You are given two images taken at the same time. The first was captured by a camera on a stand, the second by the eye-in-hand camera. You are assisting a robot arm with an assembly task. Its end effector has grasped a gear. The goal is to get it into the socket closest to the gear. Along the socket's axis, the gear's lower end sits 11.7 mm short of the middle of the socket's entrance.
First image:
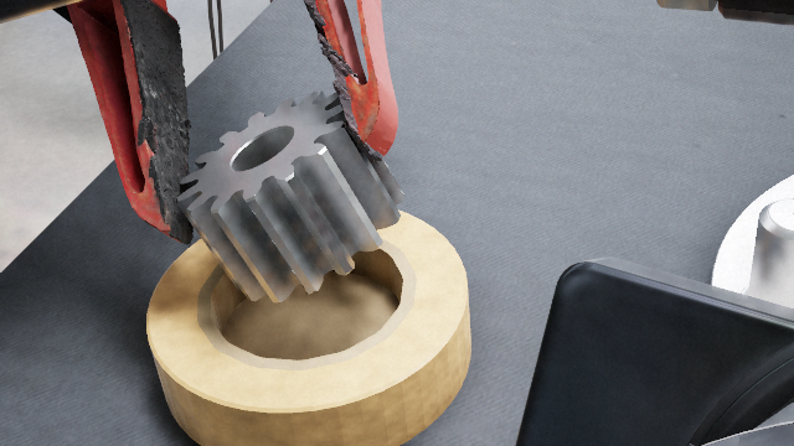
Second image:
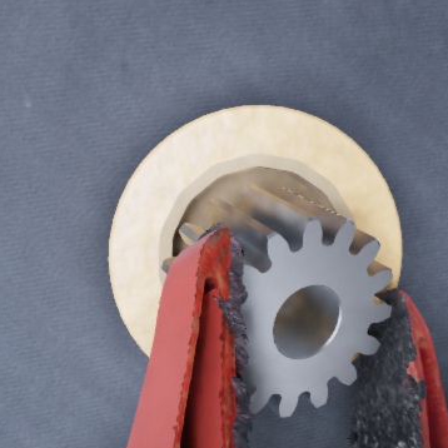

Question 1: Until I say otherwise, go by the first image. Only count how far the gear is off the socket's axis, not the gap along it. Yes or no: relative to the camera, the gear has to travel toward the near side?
Yes

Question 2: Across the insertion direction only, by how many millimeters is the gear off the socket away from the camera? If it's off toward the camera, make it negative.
+4 mm

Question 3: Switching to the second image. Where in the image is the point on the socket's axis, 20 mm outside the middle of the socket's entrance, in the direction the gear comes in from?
(279, 270)

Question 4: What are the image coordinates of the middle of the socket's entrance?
(261, 257)

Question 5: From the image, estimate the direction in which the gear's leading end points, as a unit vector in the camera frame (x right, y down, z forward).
[-0.48, -0.33, 0.81]

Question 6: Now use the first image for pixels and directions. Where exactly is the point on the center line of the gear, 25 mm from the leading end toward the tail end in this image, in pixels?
(262, 149)

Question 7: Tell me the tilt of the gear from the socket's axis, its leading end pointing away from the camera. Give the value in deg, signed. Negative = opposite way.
-9

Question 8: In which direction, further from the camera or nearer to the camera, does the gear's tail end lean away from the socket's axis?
further

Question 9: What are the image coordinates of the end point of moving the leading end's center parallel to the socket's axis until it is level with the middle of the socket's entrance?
(326, 278)

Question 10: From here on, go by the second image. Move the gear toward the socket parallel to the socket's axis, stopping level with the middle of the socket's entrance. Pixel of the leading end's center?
(239, 268)

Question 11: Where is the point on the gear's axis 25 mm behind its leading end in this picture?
(307, 322)

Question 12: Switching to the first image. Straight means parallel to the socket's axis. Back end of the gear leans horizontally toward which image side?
Left

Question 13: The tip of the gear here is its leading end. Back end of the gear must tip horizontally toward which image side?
Right

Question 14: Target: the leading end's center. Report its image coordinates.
(319, 238)

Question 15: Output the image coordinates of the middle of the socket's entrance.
(306, 292)

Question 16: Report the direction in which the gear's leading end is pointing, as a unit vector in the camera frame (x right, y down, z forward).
[0.45, 0.76, 0.47]

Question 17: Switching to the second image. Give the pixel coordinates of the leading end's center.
(247, 276)
